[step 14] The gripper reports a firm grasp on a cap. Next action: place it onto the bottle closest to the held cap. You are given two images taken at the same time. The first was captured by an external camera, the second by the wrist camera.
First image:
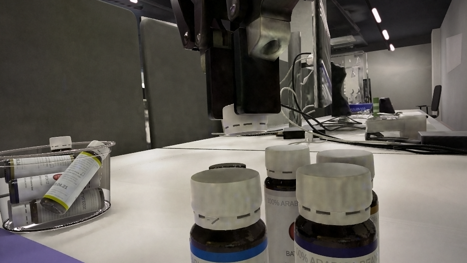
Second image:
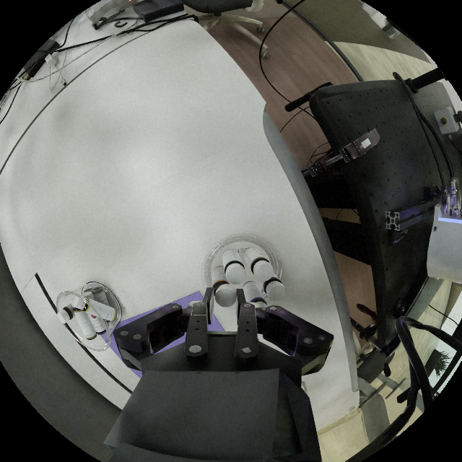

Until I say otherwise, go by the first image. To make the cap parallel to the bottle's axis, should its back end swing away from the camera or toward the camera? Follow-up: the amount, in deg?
Toward, 9 degrees
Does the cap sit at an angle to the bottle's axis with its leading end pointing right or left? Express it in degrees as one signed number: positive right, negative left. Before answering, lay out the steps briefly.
Leading end at (246, 133)
10 mm back along its center line: (244, 113)
If it were straight, that would be at (245, 112)
The difference has a component of 0.7 px left
At about 2.04 px/mm, that's 0.7 / 2.04 = 0.3 mm
Its back end leans asin(0.3 / 10) = 2° that way, so its leading end points right
So: 2
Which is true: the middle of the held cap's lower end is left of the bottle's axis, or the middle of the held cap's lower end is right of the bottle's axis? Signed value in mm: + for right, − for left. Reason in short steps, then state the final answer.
Leading end at (246, 133), bottle at (227, 166)
Gap along the axis ≈ 15.6 mm
Pushed straight on, it lands at (248, 164)
Its miss has a component of 20.9 px right
Scale that way ≈ 2.03 px/mm
Offset = 20.9 / 2.03 = 10.3 mm
So: 10.3
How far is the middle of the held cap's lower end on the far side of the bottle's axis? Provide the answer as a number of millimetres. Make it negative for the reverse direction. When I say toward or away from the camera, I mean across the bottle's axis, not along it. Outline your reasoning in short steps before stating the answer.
The first image: leading end at (246, 133), bottle at (227, 166)
The second image: leading end at (226, 292), bottle at (222, 293)
Let g be the gap along the axis, d the offset away from the first image's camera, and s the offset to the right in the first image
s ≈ 10.3 mm
In the first image it looks 15.4 mm out along the axis: 0.98 g + 0.19 d - 0.01 s = 15.4
In the second image it looks 5.0 mm across the axis (right is positive): -0.82 d + 0.57 s = 5.0
Solving: g = 15.6 mm, d = 1.1 mm
So: 1.1
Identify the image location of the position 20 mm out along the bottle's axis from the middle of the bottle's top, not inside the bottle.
(225, 125)
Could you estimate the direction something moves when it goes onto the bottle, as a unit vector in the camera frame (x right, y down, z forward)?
[0.06, 1.00, 0.07]
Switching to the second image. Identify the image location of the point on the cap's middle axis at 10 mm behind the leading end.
(225, 296)
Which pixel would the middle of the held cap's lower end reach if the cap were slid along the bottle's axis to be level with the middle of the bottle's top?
(225, 286)
